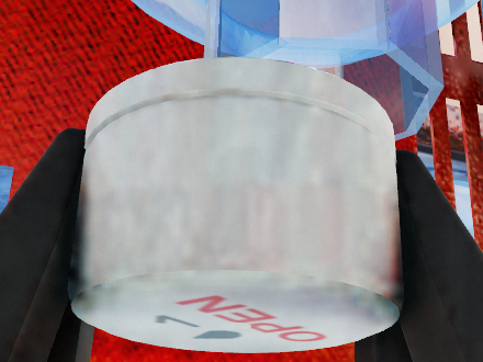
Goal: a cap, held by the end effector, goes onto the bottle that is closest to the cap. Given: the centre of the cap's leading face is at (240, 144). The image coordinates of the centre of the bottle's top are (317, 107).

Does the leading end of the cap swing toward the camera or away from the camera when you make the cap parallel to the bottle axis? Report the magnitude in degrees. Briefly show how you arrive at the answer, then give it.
Leading end at (240, 144)
10 mm back along its center line: (238, 231)
If it were straight, that would be at (238, 232)
The difference has a component of 0.8 px toward the camera
At about 3.36 px/mm, that's 0.8 / 3.36 = 0.2 mm
Its rear end leans asin(0.2 / 10) = 1° that way, so its leading end points away from the camera
=> Toward, 1 degree
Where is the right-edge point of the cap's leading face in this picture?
(392, 143)
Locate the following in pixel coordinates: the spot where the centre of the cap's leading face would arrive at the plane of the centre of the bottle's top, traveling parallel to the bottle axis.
(241, 106)
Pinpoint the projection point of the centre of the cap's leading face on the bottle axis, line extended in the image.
(318, 145)
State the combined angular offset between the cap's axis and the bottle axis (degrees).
1 degree
